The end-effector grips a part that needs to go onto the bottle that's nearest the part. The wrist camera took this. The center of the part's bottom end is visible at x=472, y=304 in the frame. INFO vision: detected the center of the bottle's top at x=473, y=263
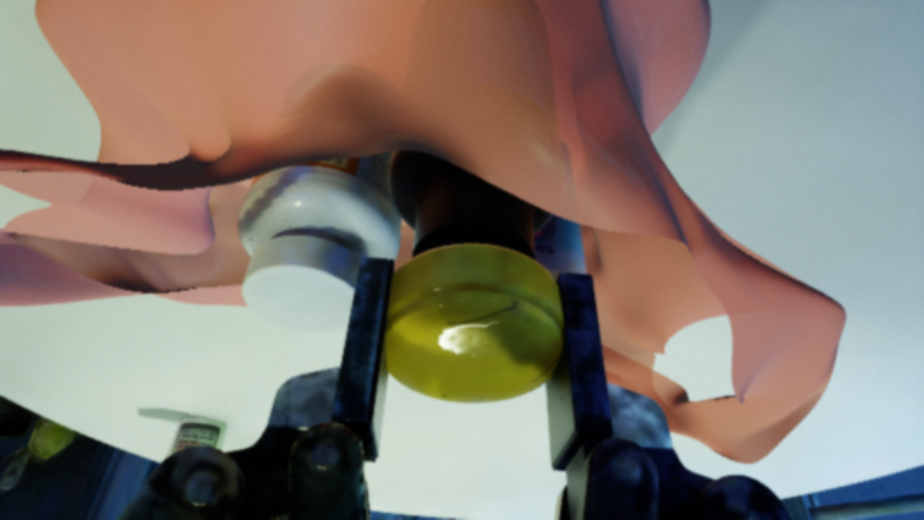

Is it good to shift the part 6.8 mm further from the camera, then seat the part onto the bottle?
Not yet. Swing the part's back end 5 degrees further from the camera, pivoting on its leading end. Then make that move, and slide it straight on.
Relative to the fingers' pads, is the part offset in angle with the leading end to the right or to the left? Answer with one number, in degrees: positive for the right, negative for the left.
0
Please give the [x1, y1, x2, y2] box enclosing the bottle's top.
[412, 222, 534, 297]
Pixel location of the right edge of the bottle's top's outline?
x=535, y=265
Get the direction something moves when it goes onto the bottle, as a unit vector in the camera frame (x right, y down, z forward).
[0.04, -0.79, 0.61]
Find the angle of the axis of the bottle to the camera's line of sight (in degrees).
52
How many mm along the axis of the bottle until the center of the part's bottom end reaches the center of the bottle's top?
17.3 mm
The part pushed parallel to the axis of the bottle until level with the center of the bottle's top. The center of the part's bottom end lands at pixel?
x=473, y=246
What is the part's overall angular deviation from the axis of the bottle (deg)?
5
